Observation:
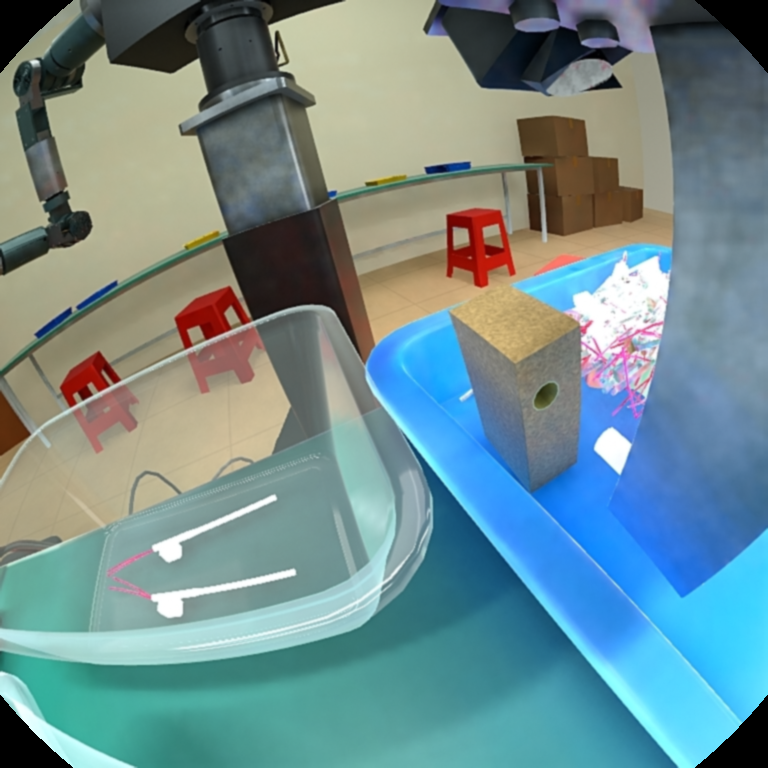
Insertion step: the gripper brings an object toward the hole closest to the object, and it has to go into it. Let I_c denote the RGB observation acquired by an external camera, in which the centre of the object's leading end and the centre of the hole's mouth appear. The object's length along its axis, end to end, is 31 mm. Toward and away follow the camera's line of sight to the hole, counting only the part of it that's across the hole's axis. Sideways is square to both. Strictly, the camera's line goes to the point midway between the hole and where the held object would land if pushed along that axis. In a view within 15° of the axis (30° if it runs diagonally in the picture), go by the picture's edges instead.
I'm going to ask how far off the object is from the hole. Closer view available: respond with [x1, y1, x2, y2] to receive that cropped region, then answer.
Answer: [490, 350, 650, 510]
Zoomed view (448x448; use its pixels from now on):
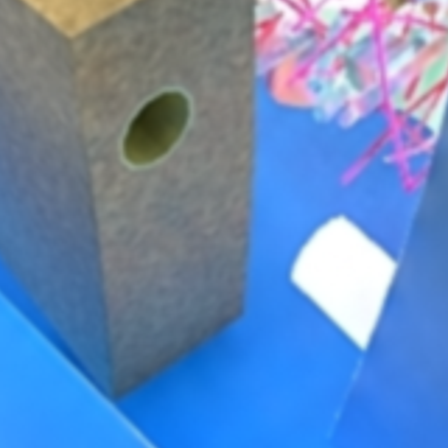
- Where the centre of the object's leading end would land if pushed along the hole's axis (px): (156, 103)
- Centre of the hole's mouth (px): (157, 129)
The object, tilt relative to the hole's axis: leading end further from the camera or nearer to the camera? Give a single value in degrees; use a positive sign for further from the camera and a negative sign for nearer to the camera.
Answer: 0
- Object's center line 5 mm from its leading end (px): (363, 291)
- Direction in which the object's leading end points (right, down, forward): [-0.30, -0.50, 0.81]
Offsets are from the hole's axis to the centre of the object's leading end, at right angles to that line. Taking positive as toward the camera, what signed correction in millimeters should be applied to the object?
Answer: -3 mm
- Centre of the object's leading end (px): (320, 251)
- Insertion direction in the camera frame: [-0.29, -0.51, 0.81]
